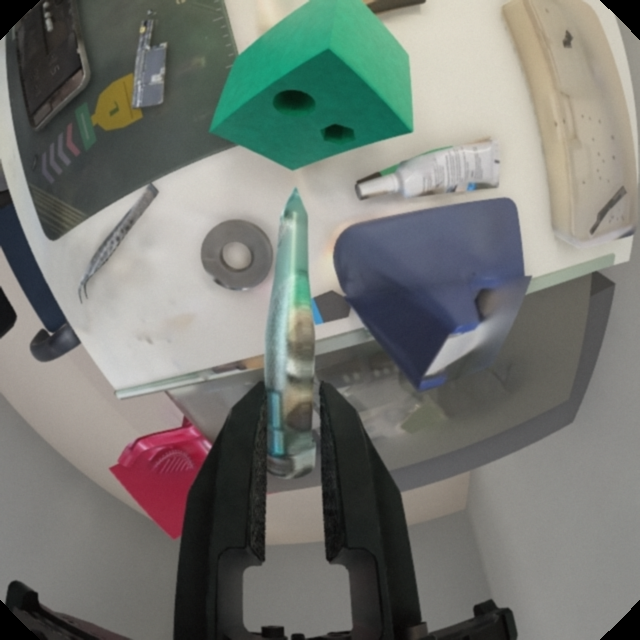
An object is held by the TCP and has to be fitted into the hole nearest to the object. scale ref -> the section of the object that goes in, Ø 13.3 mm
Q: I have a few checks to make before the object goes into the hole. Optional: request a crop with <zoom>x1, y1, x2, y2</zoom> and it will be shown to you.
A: <zoom>60, 0, 450, 390</zoom>
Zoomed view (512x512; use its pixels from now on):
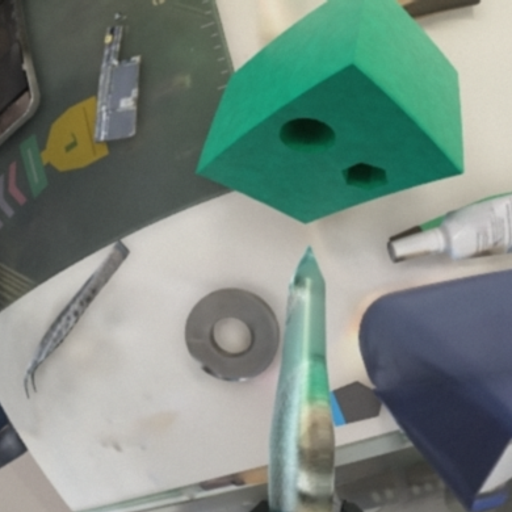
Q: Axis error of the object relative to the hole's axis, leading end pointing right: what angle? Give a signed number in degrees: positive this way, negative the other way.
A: -5
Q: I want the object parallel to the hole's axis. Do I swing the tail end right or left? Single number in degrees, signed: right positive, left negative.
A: -5
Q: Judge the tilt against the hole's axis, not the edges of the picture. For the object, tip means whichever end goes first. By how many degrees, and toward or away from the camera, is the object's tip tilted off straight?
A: 6 degrees, toward the camera.
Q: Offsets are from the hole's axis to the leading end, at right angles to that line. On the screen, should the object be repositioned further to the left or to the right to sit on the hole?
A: It should be repositioned further to the left.
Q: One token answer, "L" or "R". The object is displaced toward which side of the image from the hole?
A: R
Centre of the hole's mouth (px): (307, 136)
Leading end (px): (309, 244)
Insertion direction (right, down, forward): [0.10, -0.99, -0.01]
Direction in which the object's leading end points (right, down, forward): [0.04, -0.99, -0.12]
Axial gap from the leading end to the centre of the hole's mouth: 32.8 mm
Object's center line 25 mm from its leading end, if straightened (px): (295, 350)
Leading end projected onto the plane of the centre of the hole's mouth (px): (326, 138)
